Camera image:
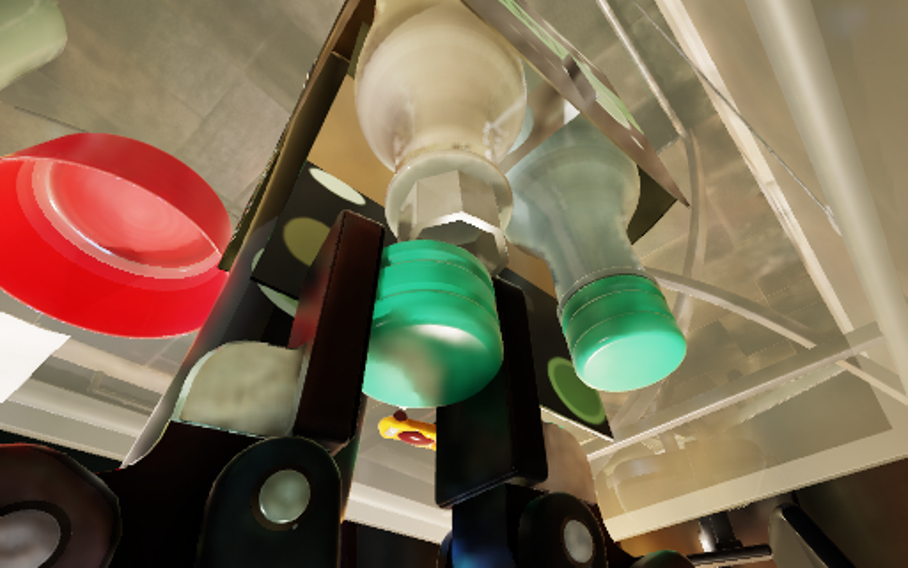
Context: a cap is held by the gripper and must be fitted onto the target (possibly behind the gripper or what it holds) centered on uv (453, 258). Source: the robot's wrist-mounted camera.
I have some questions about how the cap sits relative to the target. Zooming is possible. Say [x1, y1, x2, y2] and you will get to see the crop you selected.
[290, 110, 600, 420]
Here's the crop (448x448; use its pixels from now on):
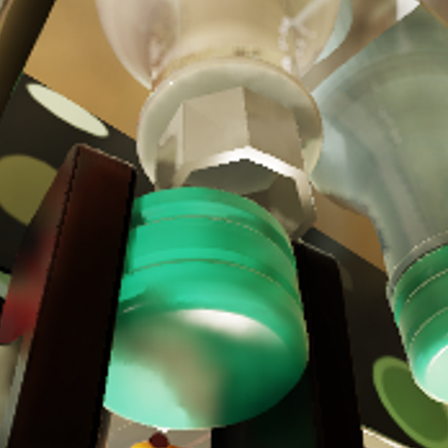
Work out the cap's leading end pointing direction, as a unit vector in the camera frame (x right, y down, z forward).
[-0.06, -0.70, 0.72]
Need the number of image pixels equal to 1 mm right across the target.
8.0
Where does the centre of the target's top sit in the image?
(236, 214)
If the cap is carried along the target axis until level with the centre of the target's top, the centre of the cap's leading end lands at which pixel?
(191, 243)
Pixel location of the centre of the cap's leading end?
(191, 264)
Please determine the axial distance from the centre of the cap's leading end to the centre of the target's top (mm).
3.8 mm
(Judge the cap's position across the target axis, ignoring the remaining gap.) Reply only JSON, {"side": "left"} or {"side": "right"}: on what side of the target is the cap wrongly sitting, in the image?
{"side": "left"}
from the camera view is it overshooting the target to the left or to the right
to the left
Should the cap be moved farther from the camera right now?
No
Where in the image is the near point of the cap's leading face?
(185, 184)
